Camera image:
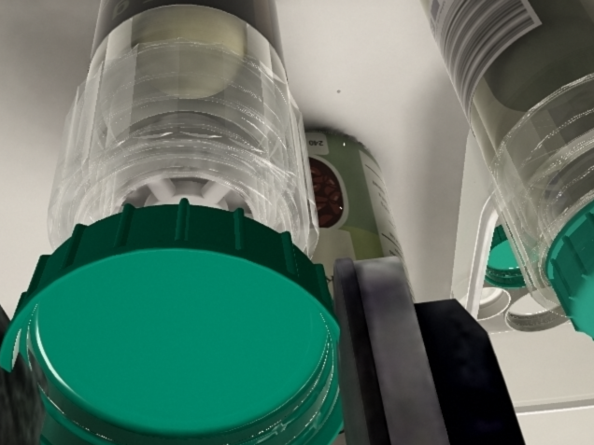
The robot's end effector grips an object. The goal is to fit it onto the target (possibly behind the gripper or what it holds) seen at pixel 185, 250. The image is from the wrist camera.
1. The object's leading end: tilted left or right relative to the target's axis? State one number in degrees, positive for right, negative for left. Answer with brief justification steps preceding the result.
Leading end at (183, 328)
10 mm back along its center line: (179, 386)
If it were straight, that would be at (182, 399)
The difference has a component of 2.9 px left
At about 8.71 px/mm, that's 2.9 / 8.71 = 0.3 mm
Its back end leans asin(0.3 / 10) = 2° that way, so its leading end points right
Answer: 2
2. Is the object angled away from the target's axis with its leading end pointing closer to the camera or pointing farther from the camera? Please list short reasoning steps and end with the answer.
If it were straight, the object would be seen about 55° from end-on
It's seen about 41° from end-on
Its back end leans 55 - 41 = 14° closer to the camera, so its leading end points farther from the camera
Answer: Farther
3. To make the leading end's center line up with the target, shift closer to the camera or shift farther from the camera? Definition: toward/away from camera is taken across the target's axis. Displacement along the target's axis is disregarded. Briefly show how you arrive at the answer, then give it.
Leading end at (183, 328), target at (185, 250)
Gap along the axis ≈ 28.6 mm
Pushed straight on, it lands at (186, 176)
Its miss has a component of 74.3 px closer to the camera
Scale that way ≈ 4.32 px/mm
Offset = 74.3 / 4.32 = 17.2 mm
Answer: Farther
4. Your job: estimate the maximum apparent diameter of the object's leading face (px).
316 px
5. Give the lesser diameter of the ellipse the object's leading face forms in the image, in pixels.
241 px
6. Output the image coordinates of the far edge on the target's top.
(184, 315)
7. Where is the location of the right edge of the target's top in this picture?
(293, 252)
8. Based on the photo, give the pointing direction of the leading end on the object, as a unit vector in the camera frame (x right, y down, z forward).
[-0.04, -0.58, 0.81]
